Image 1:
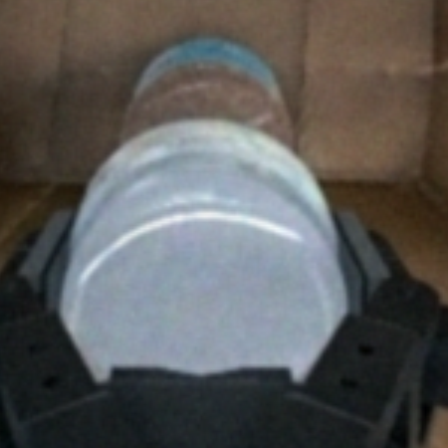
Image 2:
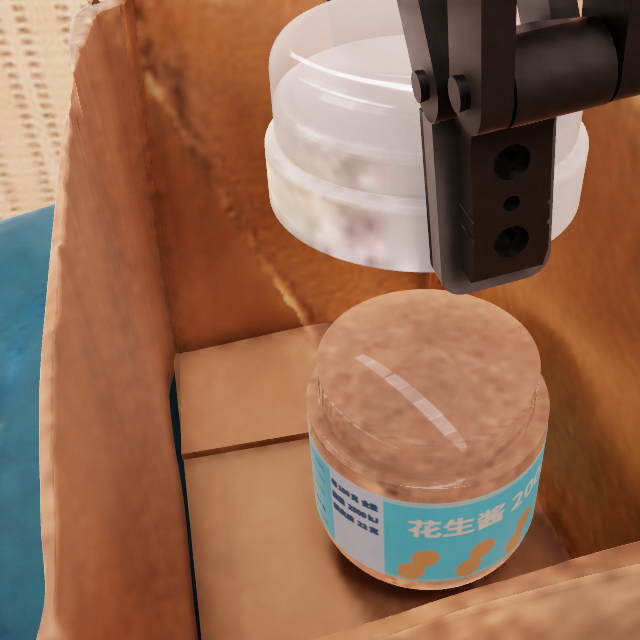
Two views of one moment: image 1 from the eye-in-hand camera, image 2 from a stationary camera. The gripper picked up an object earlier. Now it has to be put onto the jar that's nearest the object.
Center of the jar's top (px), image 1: x=206, y=164
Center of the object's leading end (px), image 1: x=203, y=237
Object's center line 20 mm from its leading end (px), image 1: x=203, y=283
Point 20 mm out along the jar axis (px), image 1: x=206, y=189
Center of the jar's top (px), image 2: x=426, y=355
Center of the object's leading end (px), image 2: x=421, y=185
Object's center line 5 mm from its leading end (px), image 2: x=422, y=166
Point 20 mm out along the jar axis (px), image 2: x=428, y=298
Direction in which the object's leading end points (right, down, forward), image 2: [0.04, 0.78, 0.62]
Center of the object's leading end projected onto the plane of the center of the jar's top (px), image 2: x=418, y=358
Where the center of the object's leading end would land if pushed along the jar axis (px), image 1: x=205, y=157

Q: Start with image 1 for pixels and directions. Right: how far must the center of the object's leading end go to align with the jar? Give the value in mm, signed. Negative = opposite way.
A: 1

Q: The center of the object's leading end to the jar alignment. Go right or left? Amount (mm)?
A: 1 mm right

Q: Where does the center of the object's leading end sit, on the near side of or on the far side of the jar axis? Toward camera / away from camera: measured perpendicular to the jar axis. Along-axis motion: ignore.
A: Near side

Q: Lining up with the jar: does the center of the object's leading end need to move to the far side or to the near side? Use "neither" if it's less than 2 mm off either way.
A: Far side

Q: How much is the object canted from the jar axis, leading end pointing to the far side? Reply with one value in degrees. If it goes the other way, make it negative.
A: -1
